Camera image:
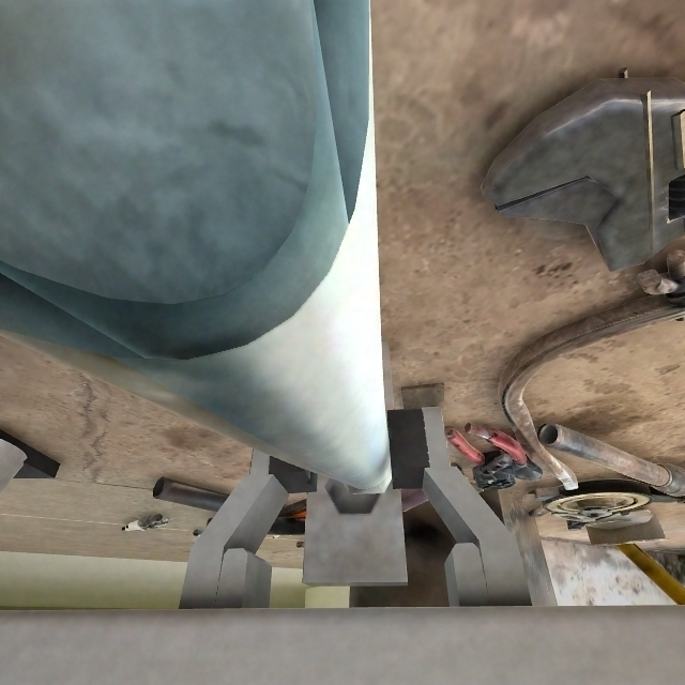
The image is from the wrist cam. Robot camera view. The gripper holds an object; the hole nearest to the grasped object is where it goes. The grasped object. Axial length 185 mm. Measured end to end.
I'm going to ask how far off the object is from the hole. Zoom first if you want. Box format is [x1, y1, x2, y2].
[250, 300, 520, 570]
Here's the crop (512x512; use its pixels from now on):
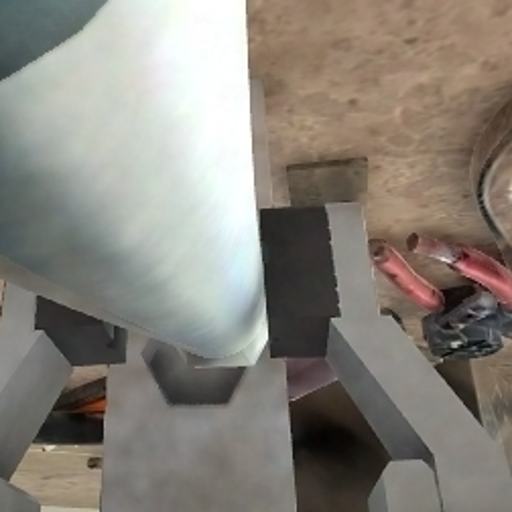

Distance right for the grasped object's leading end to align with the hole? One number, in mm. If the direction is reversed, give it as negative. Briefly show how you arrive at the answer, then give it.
Leading end at (223,315), hole at (197,352)
Gap along the axis ≈ 26.8 mm
Pushed straight in, it lands at (231,347)
Its miss has a component of 33.8 px right
Scale that way ≈ 3.7 px/mm
Offset = 33.8 / 3.7 = 9.1 mm
So: -9.1

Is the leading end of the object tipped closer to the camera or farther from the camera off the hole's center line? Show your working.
If it were straight, the object would be seen about 19° from end-on
It's seen about 6° from end-on
Its rear end leans 19 - 6 = 13° closer to the camera, so its leading end points farther from the camera
So: farther

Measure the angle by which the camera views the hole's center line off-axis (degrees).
17°

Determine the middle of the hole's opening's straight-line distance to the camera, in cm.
21.9 cm

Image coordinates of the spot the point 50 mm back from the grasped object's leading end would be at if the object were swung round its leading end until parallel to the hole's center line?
(205,228)

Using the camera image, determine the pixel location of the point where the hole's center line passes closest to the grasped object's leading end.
(186,320)
